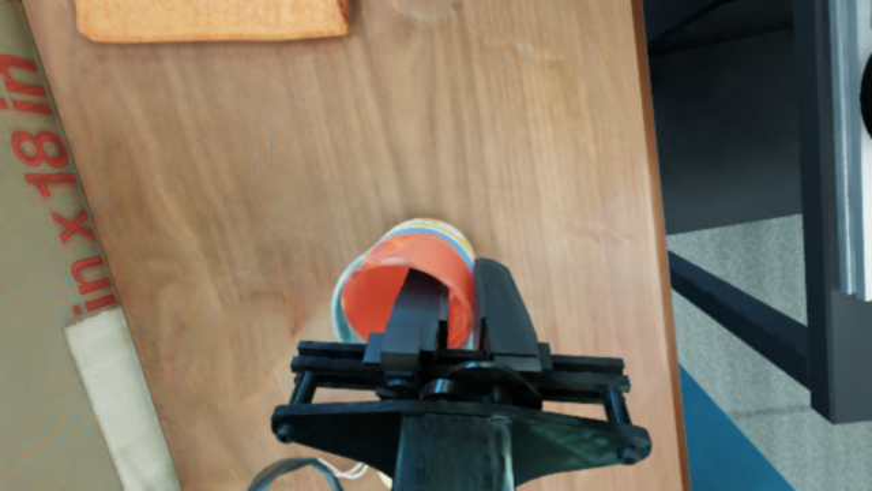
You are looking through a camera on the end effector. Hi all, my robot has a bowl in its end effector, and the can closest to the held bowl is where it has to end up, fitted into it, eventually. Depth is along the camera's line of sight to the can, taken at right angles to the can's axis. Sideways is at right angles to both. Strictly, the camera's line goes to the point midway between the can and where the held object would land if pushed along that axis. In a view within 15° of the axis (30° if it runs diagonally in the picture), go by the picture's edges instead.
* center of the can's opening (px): [403, 317]
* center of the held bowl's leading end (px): [426, 260]
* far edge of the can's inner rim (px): [377, 375]
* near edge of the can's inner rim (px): [432, 255]
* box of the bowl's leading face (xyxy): [392, 229, 462, 288]
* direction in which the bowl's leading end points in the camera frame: [0.22, -0.57, 0.79]
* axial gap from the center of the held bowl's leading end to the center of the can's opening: 7.9 mm
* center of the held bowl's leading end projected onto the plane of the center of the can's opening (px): [429, 255]
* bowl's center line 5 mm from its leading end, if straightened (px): [425, 263]
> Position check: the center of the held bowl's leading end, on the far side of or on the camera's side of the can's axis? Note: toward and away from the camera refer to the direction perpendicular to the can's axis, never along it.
camera's side
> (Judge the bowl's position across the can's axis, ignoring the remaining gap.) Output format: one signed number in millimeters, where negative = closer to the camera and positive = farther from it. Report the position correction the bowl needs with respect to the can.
29.4
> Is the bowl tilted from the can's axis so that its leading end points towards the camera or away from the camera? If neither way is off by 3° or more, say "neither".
towards
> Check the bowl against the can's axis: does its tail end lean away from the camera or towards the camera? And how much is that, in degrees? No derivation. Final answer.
away, 25°
